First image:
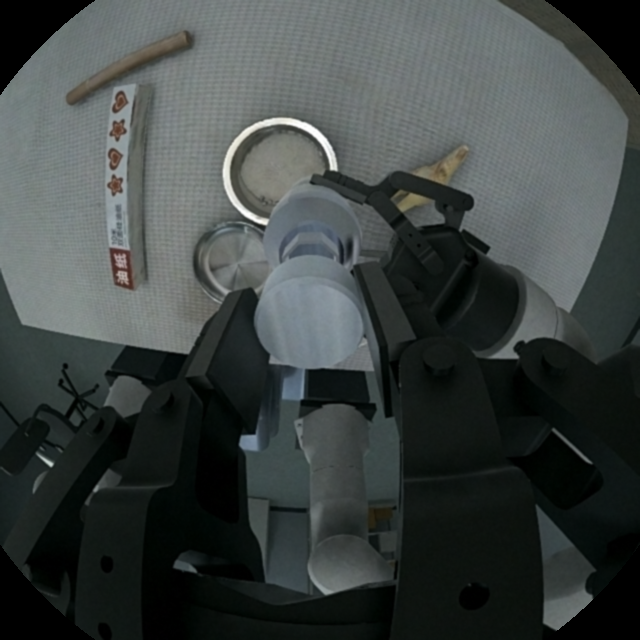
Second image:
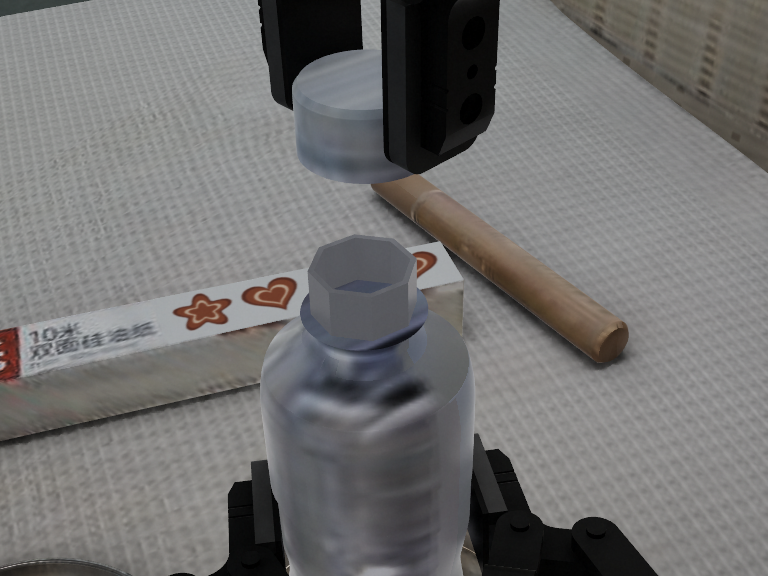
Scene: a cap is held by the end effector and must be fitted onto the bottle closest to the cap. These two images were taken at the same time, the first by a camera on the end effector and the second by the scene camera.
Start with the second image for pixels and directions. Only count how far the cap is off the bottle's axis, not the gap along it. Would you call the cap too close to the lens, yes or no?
No

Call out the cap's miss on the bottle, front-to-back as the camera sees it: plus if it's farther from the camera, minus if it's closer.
+1 mm

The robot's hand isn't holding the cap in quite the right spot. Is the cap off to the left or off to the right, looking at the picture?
It's off to the right.

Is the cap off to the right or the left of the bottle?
It's off to the right.

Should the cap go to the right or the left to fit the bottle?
It should go to the left.
